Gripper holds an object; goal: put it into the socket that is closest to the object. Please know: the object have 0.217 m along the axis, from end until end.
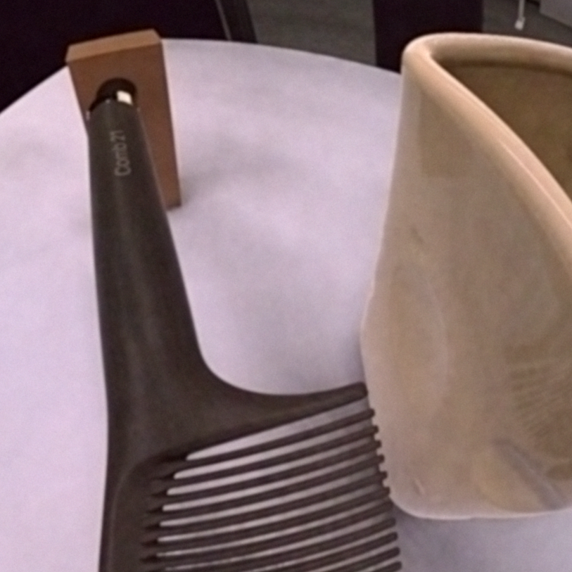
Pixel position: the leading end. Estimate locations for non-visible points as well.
(112, 111)

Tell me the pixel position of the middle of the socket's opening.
(116, 97)

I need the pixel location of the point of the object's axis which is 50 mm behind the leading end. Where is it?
(126, 201)

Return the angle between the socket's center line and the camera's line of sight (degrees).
21 degrees

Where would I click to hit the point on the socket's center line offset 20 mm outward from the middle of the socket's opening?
(119, 113)

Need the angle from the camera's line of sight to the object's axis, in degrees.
28 degrees

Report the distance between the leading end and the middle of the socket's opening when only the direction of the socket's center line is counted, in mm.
34 mm

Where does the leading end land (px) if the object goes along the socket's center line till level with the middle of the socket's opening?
(109, 83)

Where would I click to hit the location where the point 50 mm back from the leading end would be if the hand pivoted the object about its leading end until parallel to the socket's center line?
(123, 188)

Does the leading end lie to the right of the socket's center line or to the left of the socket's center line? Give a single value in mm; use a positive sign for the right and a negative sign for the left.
-2

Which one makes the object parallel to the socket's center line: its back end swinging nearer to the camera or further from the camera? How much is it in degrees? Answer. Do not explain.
Nearer, 5 degrees

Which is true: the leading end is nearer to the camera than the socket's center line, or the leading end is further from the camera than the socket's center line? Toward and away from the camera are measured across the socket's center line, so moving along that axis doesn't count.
Nearer

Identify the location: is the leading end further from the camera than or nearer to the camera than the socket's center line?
Nearer

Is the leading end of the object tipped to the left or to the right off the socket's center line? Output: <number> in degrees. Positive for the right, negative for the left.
0
